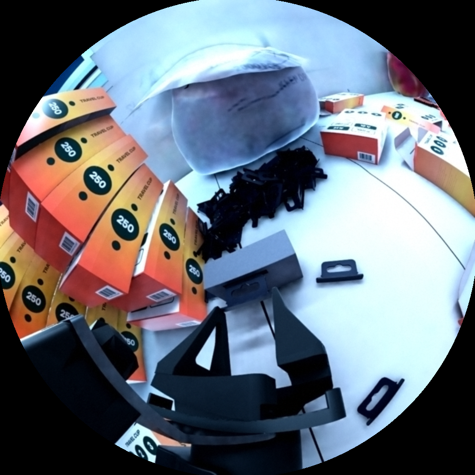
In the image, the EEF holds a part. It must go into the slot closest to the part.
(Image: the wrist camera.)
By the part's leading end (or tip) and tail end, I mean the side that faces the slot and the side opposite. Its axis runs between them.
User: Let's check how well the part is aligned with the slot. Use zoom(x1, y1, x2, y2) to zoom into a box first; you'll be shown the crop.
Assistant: zoom(200, 240, 300, 340)
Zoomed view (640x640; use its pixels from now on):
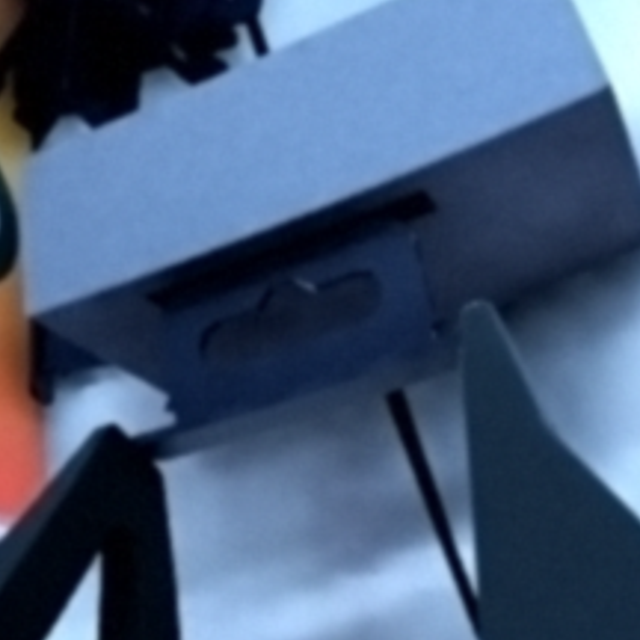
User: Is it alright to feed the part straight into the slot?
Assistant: Yes. It's lined up and straight, so guide it straight in.
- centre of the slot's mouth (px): [288, 255]
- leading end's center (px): [278, 258]
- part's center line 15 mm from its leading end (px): [295, 348]
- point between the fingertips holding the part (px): [300, 397]
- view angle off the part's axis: 61.1 deg
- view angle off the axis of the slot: 61.5 deg
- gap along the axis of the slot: 1 mm
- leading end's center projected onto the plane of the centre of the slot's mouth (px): [277, 252]
